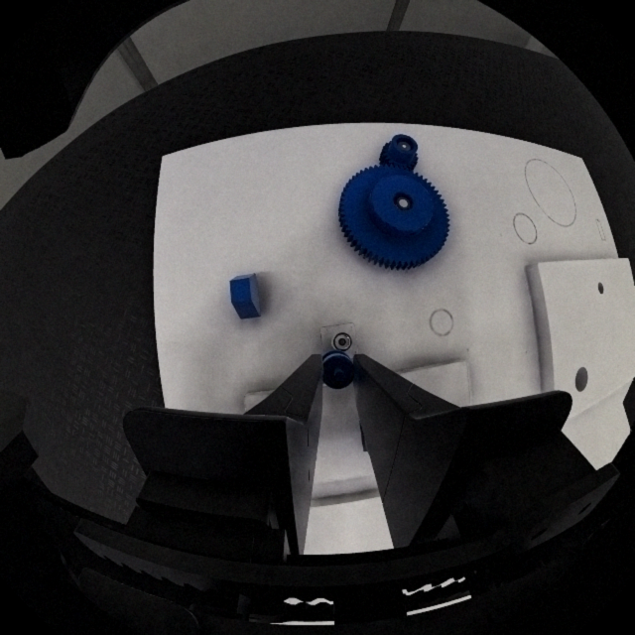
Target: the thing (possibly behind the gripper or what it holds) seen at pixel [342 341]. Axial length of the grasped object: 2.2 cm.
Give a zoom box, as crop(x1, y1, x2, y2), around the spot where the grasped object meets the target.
crop(270, 320, 380, 430)
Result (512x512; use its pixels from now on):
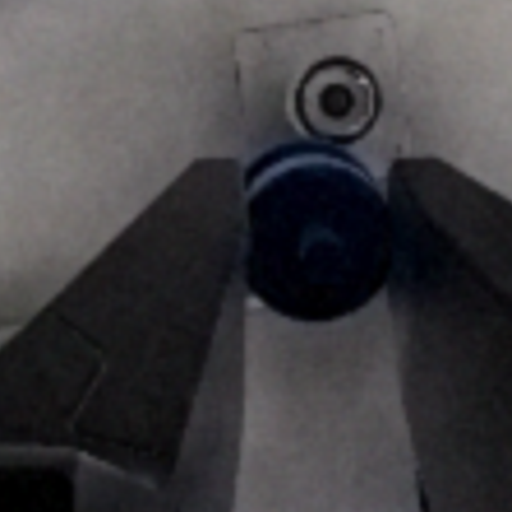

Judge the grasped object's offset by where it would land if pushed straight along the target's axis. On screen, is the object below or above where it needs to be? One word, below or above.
below

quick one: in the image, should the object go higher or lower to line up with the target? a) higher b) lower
a

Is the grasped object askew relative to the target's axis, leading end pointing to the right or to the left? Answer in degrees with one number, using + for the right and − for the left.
0

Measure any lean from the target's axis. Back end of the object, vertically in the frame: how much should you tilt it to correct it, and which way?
6°, up

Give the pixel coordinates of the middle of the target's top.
(339, 100)

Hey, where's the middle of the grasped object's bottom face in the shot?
(303, 212)

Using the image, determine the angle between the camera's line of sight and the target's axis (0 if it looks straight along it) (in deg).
6

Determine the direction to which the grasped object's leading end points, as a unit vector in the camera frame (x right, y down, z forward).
[-0.02, -0.01, 1.00]

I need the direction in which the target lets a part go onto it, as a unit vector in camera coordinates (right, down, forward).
[-0.01, 0.10, 0.99]

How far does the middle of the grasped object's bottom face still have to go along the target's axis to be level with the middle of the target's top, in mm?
Can't tell exactly from nearly end-on: roughly 0 to 9 mm. A side view would help.

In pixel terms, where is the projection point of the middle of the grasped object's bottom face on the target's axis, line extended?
(340, 100)

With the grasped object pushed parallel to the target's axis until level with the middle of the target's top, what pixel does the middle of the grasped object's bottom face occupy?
(301, 211)
